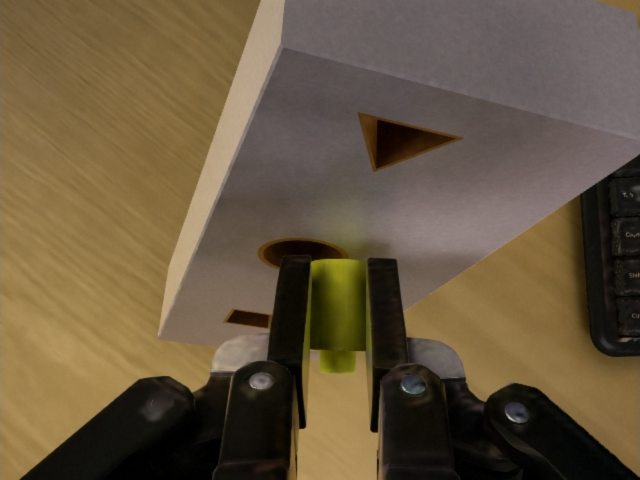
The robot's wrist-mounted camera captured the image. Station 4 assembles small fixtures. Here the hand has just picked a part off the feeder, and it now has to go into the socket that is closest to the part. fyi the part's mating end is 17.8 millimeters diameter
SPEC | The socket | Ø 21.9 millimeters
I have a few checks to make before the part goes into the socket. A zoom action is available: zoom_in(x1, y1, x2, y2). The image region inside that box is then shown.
zoom_in(230, 180, 490, 440)
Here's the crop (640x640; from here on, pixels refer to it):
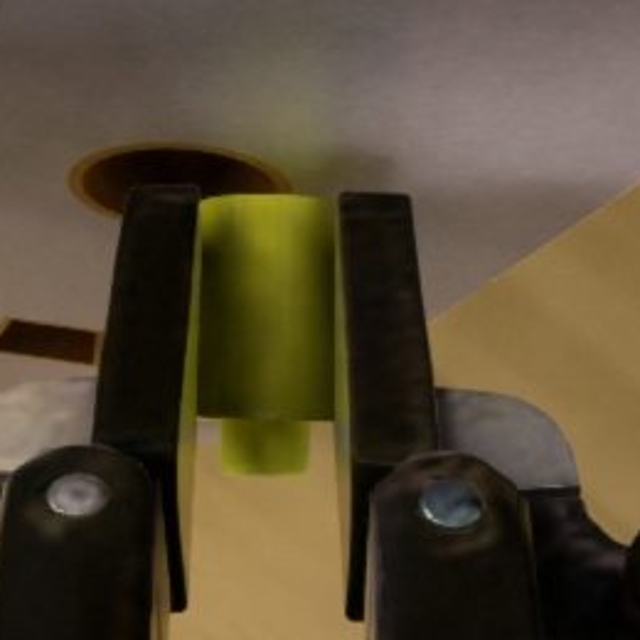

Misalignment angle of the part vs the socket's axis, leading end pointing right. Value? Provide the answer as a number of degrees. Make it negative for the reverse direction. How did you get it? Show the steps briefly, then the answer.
Leading end at [270, 204]
20 mm back along its center line: [267, 396]
If it were straight, that would be at [261, 389]
The difference has a component of 7.2 px right
At about 9.85 px/mm, that's 7.2 / 9.85 = 0.7 mm
Its rear end leans asin(0.7 / 20) = 2° that way, so its leading end points left
Answer: -2

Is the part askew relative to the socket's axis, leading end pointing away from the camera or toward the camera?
toward

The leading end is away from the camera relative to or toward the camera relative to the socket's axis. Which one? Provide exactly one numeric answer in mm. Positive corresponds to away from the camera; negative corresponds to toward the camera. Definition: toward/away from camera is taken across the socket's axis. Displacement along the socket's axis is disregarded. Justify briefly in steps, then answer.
Leading end at [270, 204], socket at [180, 189]
Gap along the axis ≈ 4.3 mm
Pushed straight in, it lands at [272, 167]
Its miss has a component of 27.7 px toward the camera
Scale that way ≈ 3.64 px/mm
Offset = 27.7 / 3.64 = 7.6 mm
Answer: -7.6

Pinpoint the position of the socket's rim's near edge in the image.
[180, 148]

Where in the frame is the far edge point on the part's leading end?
[267, 214]

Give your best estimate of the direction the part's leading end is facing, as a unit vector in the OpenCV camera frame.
[0.02, -0.98, 0.17]

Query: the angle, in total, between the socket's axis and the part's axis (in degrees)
14°
